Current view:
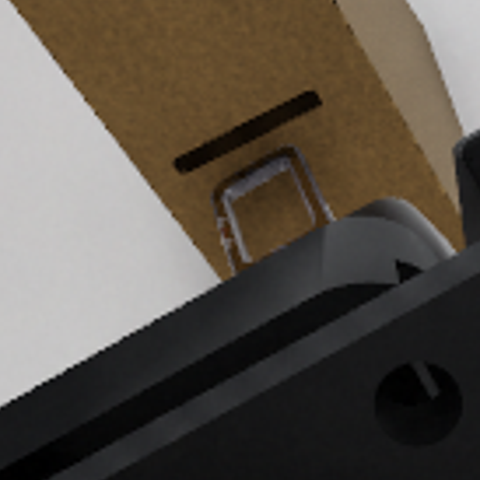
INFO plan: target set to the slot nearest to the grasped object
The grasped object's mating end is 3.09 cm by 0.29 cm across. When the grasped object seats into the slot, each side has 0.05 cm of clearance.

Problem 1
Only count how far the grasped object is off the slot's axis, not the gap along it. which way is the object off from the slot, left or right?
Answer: right

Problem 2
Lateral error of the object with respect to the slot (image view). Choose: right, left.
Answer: Right

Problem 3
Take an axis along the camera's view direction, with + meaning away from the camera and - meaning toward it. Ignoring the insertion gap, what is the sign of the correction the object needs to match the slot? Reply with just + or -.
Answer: -

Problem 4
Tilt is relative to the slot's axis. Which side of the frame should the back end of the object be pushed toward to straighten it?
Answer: Left

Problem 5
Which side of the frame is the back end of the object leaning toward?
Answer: Right

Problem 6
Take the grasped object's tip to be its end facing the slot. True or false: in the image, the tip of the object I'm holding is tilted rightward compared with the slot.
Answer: False
